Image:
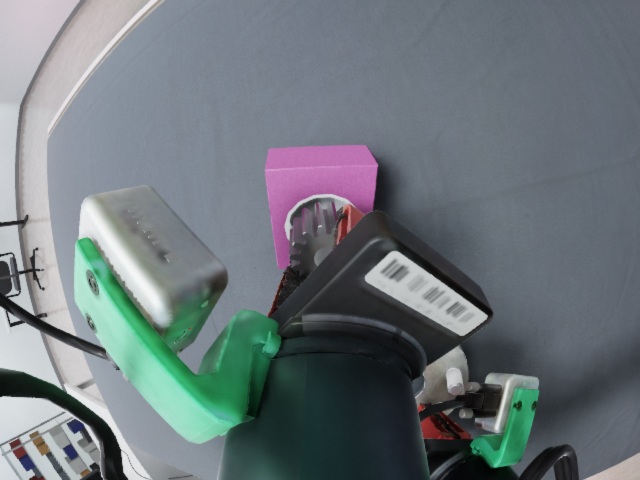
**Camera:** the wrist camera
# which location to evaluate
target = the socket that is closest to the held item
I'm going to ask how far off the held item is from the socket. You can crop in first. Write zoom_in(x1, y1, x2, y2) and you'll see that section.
zoom_in(260, 140, 390, 270)
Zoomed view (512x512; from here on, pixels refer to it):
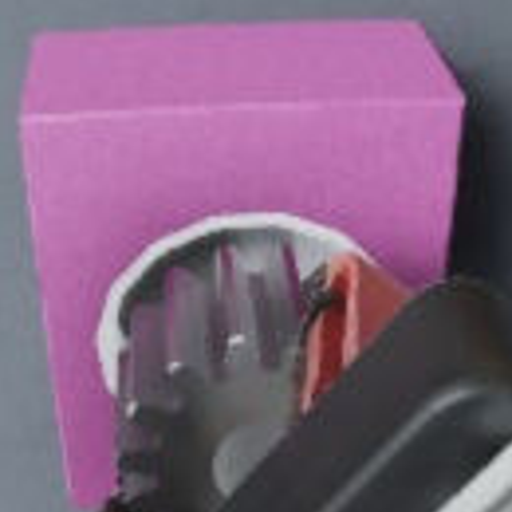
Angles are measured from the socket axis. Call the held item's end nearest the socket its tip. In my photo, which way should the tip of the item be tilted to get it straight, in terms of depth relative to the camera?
Toward the camera
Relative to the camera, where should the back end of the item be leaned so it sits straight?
Away from the camera
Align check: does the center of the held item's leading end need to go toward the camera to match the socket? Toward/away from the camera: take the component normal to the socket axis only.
No
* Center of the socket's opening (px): [248, 342]
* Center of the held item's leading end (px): [255, 361]
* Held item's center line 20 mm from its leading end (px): [266, 441]
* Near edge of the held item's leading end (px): [236, 241]
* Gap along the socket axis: 12.5 mm
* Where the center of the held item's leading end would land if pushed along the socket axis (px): [247, 313]
